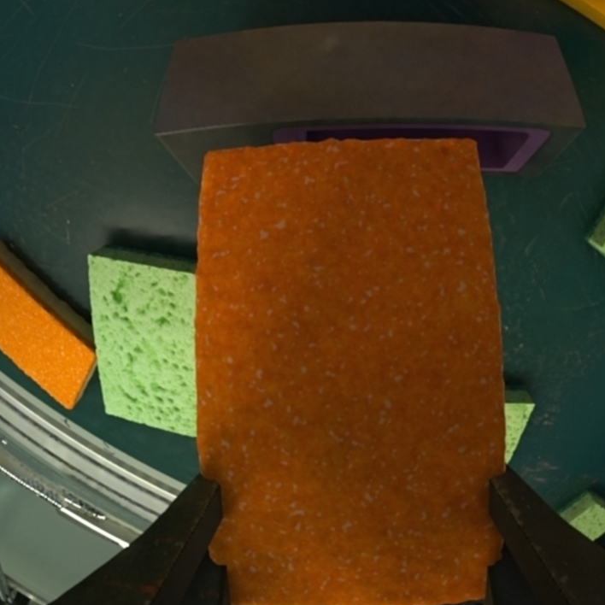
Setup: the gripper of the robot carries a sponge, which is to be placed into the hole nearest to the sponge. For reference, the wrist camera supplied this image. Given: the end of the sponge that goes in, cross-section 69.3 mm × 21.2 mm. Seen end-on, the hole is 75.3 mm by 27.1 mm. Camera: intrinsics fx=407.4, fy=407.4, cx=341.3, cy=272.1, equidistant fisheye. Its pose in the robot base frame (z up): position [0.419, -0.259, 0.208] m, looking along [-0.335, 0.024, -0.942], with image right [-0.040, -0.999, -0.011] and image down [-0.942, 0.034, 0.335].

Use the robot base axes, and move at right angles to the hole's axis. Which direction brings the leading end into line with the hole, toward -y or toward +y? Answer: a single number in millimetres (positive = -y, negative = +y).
24
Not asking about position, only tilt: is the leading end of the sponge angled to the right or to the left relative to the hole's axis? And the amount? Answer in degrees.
0°
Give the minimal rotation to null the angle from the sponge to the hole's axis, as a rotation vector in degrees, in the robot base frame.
[0, 0, 0]
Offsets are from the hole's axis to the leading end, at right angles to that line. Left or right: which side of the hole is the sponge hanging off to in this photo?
left
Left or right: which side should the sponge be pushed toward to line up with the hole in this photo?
right
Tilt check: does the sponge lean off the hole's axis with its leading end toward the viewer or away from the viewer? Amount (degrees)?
0°
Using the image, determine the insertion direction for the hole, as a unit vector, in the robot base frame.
[0.86, 0.00, -0.52]
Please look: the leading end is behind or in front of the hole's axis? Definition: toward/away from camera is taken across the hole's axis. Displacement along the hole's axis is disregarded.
In front
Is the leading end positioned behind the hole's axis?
No
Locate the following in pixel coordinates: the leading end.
[339, 156]
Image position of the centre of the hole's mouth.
[412, 149]
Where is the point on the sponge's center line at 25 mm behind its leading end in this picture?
[343, 246]
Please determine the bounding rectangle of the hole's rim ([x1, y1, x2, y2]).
[293, 131, 532, 170]
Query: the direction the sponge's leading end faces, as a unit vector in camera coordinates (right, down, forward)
[-0.04, -0.98, 0.21]
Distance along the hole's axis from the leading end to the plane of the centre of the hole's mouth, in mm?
14 mm
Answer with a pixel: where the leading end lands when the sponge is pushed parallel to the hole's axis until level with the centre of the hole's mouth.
[338, 113]
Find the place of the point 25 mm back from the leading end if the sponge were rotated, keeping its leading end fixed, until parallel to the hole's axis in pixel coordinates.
[342, 247]
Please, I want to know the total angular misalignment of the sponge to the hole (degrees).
1
